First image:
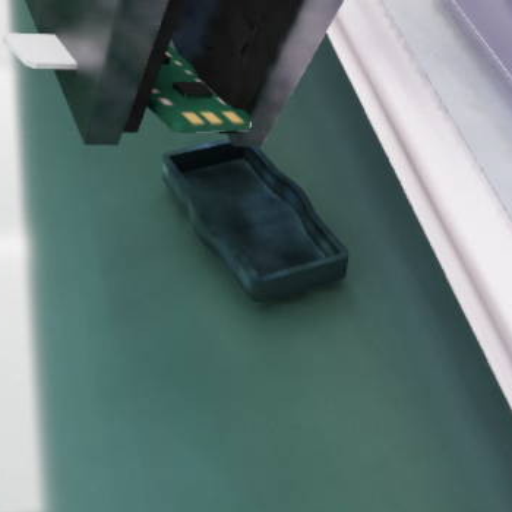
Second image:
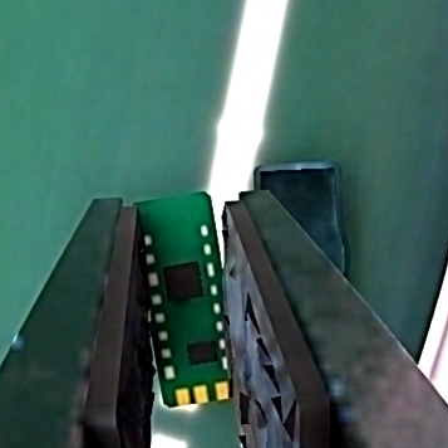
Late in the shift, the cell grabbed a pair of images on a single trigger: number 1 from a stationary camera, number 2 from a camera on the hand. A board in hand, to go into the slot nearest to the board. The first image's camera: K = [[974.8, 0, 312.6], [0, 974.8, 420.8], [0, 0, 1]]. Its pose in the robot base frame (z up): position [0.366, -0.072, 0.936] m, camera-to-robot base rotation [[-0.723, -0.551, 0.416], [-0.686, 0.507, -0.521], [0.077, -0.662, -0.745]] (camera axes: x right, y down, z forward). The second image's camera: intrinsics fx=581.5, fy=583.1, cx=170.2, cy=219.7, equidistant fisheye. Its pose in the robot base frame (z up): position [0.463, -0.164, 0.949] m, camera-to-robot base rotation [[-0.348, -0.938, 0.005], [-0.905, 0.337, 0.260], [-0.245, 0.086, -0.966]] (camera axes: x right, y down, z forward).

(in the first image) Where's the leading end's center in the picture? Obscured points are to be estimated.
[153, 76]
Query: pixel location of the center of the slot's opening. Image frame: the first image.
[251, 203]
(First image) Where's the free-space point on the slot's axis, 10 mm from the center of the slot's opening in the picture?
[253, 143]
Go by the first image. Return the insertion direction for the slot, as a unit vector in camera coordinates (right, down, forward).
[-0.08, 0.66, 0.75]
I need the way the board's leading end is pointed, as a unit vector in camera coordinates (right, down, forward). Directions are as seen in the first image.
[-0.27, 0.75, 0.60]
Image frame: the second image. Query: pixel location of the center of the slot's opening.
[301, 260]
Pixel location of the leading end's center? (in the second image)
[186, 301]
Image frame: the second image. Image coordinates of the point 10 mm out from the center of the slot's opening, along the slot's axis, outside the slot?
[299, 270]
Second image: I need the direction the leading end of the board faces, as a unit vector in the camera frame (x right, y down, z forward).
[0.00, -0.03, 1.00]
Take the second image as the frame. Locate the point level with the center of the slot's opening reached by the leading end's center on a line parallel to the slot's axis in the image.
[216, 271]
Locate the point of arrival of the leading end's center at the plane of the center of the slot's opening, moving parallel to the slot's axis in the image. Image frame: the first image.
[161, 234]
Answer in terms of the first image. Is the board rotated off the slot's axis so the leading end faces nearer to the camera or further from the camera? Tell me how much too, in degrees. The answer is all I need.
8 deg nearer
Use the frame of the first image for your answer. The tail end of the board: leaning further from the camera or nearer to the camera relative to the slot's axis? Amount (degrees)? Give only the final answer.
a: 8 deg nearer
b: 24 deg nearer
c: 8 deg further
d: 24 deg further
c
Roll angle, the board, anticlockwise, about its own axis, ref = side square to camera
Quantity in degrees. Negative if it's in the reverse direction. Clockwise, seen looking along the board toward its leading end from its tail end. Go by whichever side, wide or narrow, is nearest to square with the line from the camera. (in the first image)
34
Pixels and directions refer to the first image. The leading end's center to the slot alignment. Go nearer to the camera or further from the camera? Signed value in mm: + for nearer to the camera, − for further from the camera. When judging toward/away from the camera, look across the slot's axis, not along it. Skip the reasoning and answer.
-7.6
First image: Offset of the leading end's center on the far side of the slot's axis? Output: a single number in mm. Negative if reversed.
-7.6
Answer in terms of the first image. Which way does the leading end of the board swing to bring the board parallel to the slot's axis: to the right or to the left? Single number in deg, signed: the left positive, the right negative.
-12
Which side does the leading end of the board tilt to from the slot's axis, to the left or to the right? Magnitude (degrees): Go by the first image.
12 deg left
